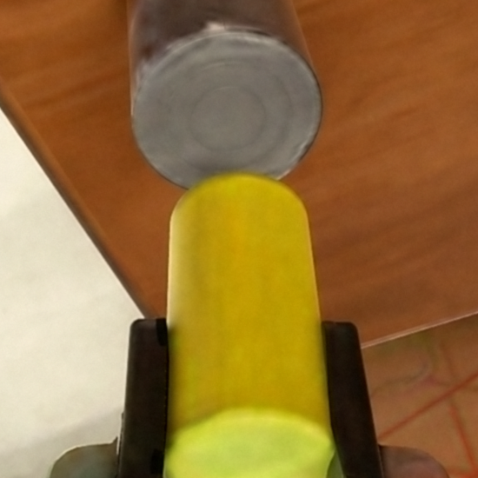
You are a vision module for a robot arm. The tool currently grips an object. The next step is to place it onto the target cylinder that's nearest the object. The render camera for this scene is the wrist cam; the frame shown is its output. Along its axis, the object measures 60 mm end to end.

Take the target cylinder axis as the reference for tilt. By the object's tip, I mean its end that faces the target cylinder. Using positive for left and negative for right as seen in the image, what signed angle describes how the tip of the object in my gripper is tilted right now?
-5°

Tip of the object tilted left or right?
Right

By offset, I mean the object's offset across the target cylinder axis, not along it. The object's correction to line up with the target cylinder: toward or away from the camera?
Toward

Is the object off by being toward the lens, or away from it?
Away from the lens, 11.0 mm.

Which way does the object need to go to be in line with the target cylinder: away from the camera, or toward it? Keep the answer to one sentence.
It needs to go toward the camera.

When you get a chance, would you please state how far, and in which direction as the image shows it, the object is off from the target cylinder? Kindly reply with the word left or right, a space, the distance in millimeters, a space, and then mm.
left 1.7 mm
